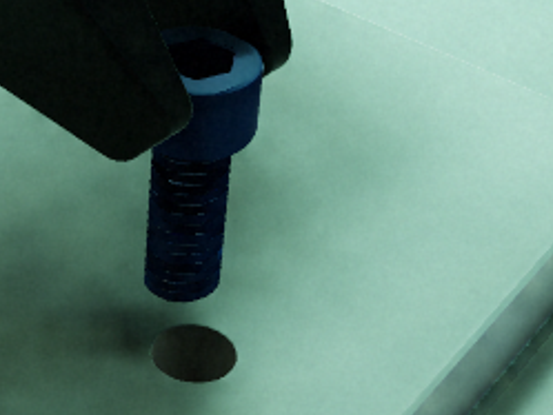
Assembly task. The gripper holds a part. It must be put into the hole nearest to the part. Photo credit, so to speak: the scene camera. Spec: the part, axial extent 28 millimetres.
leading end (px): (181, 280)
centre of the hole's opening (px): (194, 352)
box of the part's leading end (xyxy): [143, 256, 219, 305]
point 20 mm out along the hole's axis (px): (213, 202)
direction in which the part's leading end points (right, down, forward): [-0.11, 0.81, 0.57]
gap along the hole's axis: 5.1 mm
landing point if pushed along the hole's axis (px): (177, 316)
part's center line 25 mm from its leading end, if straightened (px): (205, 85)
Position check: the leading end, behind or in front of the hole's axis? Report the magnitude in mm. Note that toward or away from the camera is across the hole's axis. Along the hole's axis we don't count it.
behind, 5.5 mm
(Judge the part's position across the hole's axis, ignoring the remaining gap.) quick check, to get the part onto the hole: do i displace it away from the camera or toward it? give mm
toward the camera, 5.5 mm
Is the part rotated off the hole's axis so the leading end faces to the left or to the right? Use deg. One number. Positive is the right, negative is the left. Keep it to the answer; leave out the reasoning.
+2
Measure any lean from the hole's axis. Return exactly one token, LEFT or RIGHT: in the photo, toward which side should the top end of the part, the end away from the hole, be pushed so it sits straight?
RIGHT
